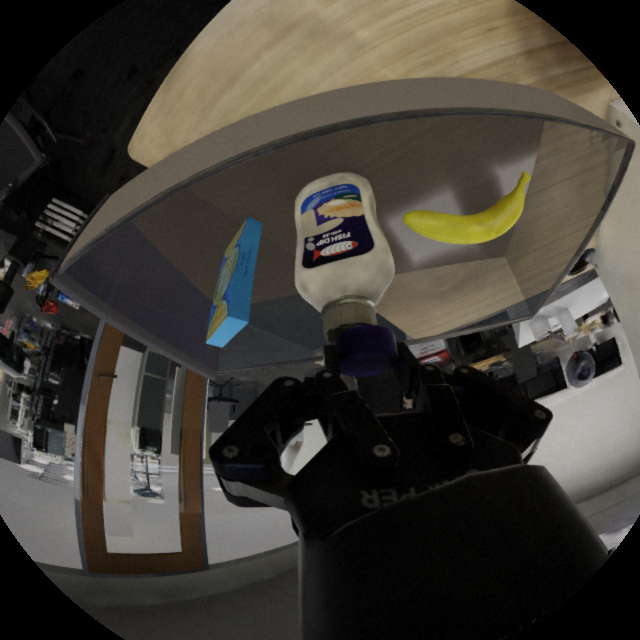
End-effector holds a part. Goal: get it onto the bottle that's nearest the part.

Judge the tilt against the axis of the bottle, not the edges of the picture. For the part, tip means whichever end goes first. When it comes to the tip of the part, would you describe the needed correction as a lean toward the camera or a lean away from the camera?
Toward
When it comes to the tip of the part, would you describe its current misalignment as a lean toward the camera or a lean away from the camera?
Away
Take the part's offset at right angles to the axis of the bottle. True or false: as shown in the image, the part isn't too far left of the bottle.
True
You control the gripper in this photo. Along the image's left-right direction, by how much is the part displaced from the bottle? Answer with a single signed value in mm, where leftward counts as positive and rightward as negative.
-7.6 mm
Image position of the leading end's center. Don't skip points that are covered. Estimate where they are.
[364, 340]
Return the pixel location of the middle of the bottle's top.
[351, 335]
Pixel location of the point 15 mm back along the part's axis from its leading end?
[366, 362]
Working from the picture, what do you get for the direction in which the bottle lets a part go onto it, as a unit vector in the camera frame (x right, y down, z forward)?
[-0.05, -0.88, 0.48]
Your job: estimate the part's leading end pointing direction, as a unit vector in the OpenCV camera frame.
[-0.04, -0.85, 0.53]
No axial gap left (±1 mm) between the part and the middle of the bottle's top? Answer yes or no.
no
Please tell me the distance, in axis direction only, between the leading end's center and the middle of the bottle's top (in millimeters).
4.9 mm
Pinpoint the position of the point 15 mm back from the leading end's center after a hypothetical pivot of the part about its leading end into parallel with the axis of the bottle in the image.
[366, 362]
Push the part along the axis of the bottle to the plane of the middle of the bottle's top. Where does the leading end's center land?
[363, 334]
